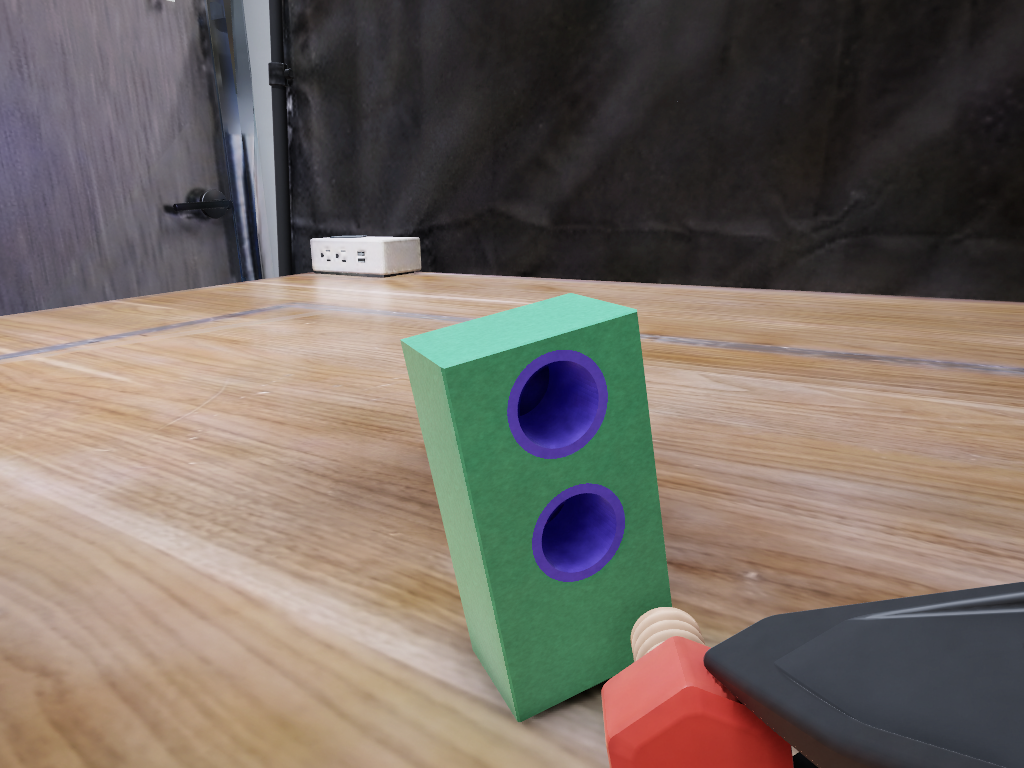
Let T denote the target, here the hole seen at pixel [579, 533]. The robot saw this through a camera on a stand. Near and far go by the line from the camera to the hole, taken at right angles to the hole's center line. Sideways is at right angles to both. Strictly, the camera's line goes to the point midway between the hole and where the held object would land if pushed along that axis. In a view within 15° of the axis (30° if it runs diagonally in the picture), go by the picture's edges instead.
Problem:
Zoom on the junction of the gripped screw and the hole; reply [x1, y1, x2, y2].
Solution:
[450, 268, 950, 768]
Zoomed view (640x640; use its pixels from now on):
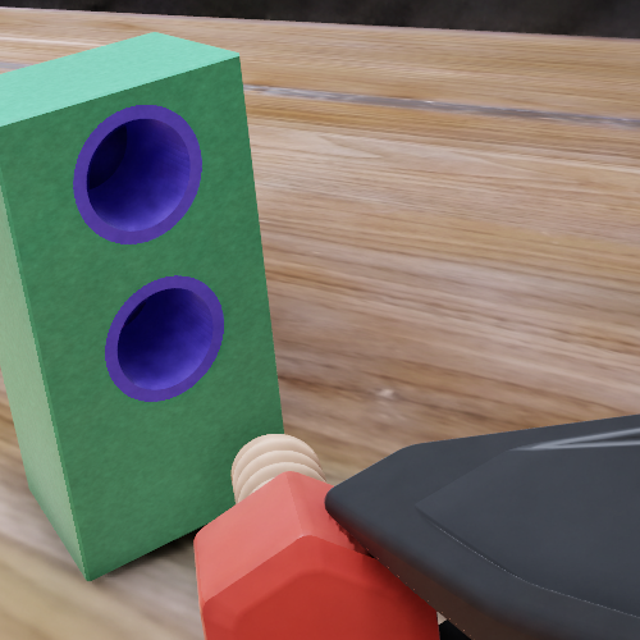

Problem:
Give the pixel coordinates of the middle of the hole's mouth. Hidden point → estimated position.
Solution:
(166, 339)

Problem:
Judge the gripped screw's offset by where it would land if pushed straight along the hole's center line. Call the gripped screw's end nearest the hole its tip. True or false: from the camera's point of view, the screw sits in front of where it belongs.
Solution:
False

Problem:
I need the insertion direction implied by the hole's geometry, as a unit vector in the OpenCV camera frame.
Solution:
[-0.40, -0.23, 0.89]

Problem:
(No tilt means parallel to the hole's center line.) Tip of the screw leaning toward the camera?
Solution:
No

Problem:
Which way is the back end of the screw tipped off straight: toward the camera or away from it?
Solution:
The back end is tipped toward the camera.

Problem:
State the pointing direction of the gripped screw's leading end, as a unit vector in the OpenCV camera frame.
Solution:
[0.07, -0.18, 0.98]

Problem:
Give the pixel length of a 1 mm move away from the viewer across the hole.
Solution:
5.2

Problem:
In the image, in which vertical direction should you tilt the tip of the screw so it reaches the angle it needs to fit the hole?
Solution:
Down

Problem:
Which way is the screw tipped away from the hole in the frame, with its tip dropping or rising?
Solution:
rising

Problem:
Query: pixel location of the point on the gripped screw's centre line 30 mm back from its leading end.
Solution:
(316, 624)

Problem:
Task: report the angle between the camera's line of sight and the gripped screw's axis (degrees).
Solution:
31°

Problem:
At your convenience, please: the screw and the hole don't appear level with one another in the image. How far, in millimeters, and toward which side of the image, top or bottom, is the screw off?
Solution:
Toward the bottom, 3.7 mm

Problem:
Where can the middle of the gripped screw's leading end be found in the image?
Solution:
(275, 471)

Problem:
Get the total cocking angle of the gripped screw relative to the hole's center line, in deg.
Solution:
28°
